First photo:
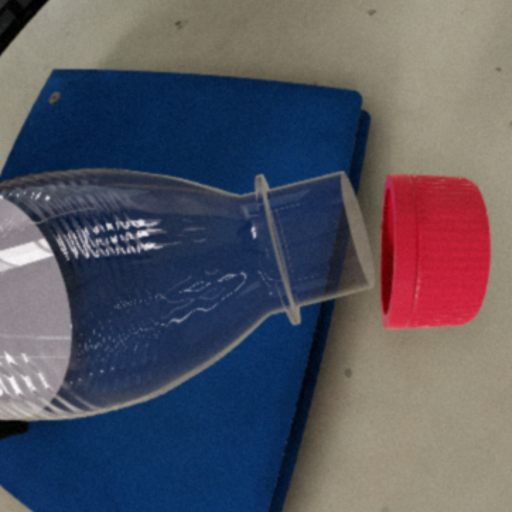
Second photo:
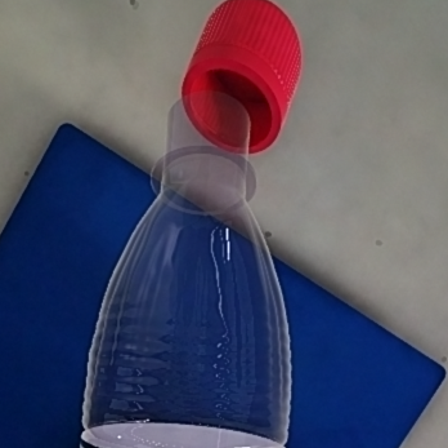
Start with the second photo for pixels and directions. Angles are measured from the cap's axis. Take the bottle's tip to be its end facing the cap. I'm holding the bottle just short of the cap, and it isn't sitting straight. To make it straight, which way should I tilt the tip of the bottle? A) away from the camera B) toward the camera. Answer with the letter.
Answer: B
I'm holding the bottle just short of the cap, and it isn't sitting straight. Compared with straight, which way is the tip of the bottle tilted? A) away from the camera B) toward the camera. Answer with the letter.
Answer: A
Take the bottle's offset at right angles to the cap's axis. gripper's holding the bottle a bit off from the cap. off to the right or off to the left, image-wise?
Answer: to the left
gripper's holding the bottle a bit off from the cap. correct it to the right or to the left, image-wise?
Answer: to the right
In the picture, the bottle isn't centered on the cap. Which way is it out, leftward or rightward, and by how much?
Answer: Leftward, 5 mm
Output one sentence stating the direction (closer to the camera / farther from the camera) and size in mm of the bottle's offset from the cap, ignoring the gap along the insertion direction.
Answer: The bottle is 1 mm farther from the camera.
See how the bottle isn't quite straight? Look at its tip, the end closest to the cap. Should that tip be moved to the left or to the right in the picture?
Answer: Right
